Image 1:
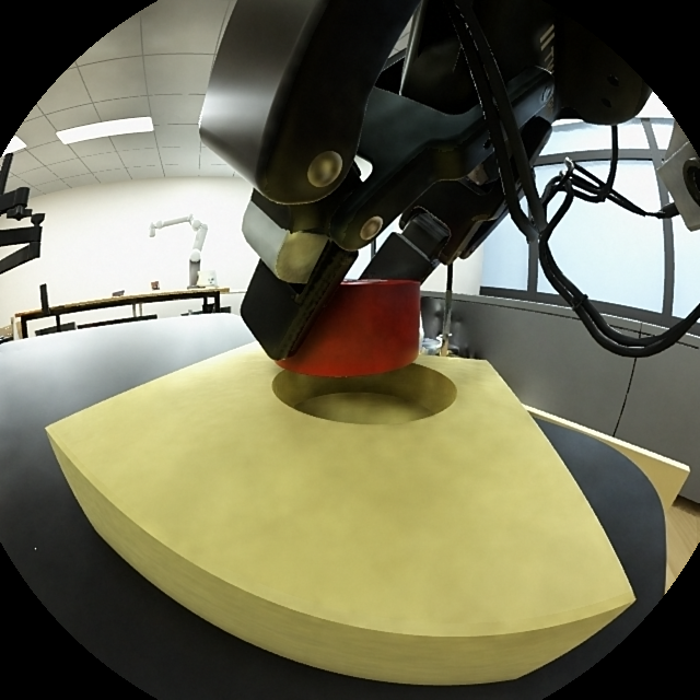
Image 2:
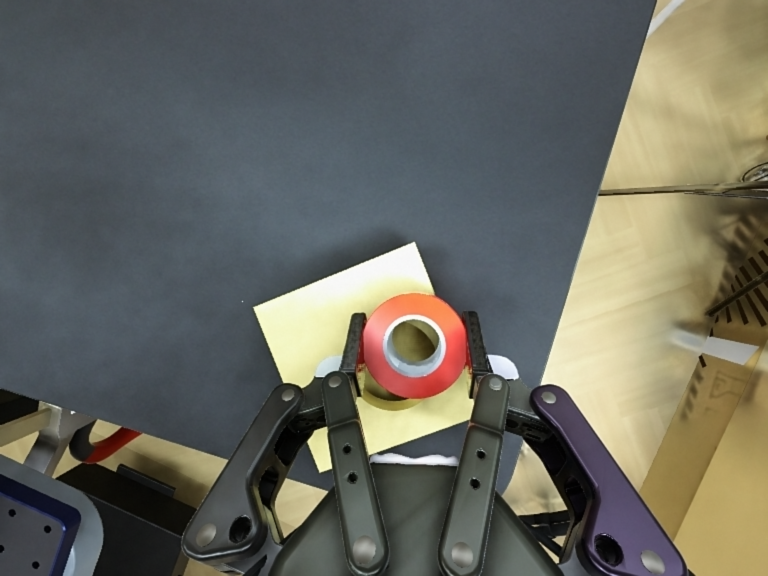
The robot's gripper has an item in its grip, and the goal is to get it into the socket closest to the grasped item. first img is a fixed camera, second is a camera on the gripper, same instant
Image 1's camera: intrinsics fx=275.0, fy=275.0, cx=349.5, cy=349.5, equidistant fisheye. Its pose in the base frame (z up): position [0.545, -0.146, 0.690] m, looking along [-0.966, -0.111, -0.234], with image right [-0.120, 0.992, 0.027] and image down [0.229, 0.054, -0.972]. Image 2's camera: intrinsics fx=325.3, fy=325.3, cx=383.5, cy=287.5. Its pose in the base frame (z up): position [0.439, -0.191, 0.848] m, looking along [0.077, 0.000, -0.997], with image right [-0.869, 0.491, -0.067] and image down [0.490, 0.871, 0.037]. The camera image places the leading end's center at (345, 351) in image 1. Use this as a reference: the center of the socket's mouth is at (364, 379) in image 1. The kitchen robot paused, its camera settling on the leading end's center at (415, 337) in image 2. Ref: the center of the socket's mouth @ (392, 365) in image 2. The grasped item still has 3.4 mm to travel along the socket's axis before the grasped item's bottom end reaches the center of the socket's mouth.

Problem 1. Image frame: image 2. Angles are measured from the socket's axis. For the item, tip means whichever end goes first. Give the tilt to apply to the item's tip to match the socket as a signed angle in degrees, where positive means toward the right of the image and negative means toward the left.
-4°
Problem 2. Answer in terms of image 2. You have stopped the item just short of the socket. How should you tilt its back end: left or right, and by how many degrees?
Right, 4°
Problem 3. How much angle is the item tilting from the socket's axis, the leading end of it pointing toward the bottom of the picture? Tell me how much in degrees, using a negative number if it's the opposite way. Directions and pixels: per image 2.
1
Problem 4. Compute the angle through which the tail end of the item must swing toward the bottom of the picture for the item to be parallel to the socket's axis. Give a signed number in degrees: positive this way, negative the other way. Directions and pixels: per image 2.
1
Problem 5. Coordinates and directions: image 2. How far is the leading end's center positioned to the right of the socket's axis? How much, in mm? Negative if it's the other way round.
13
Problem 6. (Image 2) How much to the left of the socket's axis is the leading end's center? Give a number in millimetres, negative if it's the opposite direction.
-13
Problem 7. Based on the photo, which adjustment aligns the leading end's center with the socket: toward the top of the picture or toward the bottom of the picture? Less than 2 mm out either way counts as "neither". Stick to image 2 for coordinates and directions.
down
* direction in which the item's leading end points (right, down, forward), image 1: [0.03, 0.96, 0.27]
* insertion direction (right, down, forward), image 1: [-0.03, 0.97, 0.23]
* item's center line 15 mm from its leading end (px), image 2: (414, 342)
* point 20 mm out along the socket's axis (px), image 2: (390, 376)
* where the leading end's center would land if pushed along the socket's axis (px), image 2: (415, 336)
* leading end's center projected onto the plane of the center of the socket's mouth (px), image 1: (345, 360)
